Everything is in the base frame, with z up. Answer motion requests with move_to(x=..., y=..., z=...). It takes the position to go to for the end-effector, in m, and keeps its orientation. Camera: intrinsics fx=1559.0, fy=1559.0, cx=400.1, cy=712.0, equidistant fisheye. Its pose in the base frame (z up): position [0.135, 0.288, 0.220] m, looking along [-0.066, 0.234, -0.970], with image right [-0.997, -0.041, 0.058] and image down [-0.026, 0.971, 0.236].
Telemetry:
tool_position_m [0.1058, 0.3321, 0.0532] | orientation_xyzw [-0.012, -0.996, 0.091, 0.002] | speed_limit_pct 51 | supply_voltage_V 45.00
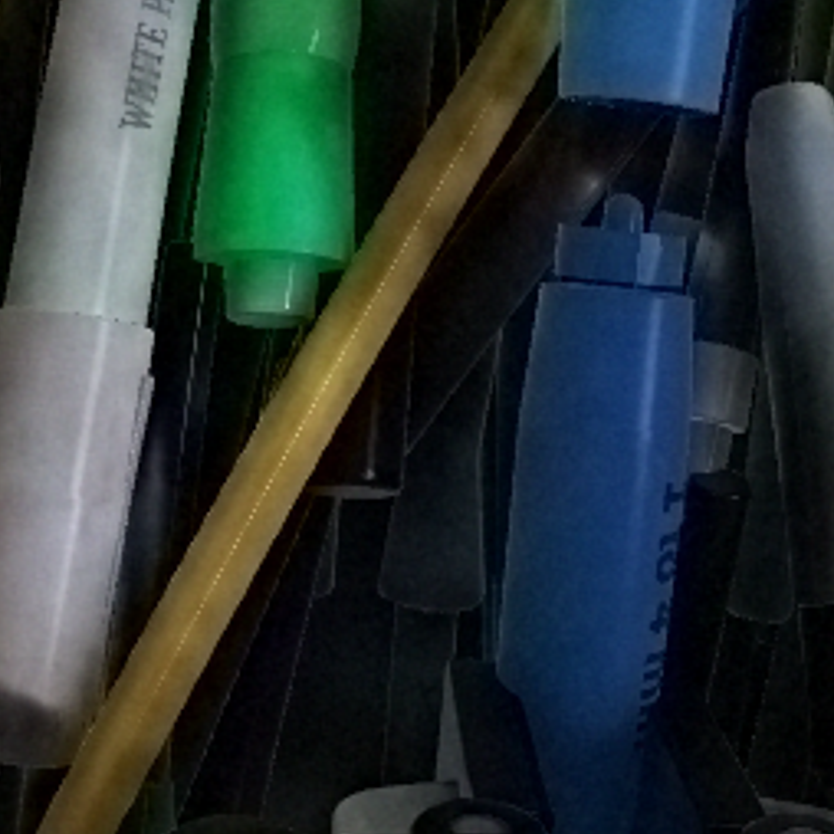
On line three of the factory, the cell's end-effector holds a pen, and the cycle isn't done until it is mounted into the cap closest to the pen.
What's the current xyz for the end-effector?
[0.1058, 0.3321, 0.0532]
